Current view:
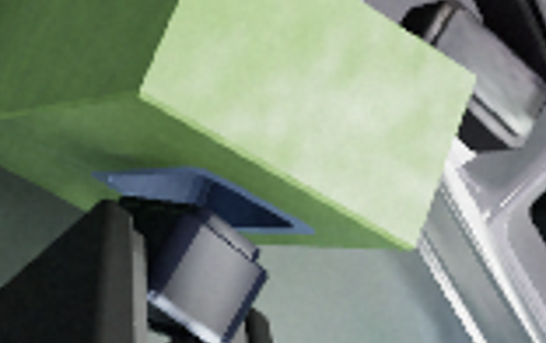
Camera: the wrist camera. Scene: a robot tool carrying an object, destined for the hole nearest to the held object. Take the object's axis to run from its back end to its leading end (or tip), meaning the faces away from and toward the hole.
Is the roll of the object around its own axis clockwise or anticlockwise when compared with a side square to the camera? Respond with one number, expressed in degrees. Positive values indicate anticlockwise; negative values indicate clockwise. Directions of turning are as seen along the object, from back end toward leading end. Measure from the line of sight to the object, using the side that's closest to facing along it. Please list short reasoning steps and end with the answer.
Across its leading end, its midline runs from (158, 198) to (218, 244)
Square to the camera, that would run from (153, 199) to (224, 243)
So it's rolled about 26° clockwise
=> -26
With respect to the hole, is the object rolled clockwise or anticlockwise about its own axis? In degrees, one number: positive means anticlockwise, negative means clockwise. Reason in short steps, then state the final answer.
Across its leading end, its midline runs from (158, 198) to (218, 244)
Matched to the hole, that would run from (157, 198) to (219, 244)
So it's rolled about 2° clockwise
=> -2
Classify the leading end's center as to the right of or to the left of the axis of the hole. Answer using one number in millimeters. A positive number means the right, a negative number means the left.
0.1
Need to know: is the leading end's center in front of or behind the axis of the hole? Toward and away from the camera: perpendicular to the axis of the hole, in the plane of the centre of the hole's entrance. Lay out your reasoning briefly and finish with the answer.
Leading end at (188, 221), hole at (196, 201)
Gap along the axis ≈ 4.1 mm
Pushed straight in, it lands at (200, 192)
Its miss has a component of 10.3 px toward the viewer
Scale that way ≈ 1.67 px/mm
Offset = 10.3 / 1.67 = 6.2 mm
=> in front
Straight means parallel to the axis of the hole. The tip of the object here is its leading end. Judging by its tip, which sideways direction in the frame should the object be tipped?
Left
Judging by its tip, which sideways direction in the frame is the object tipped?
Right
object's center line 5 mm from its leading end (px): (168, 254)
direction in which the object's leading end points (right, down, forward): [0.51, -0.81, 0.28]
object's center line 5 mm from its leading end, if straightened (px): (173, 257)
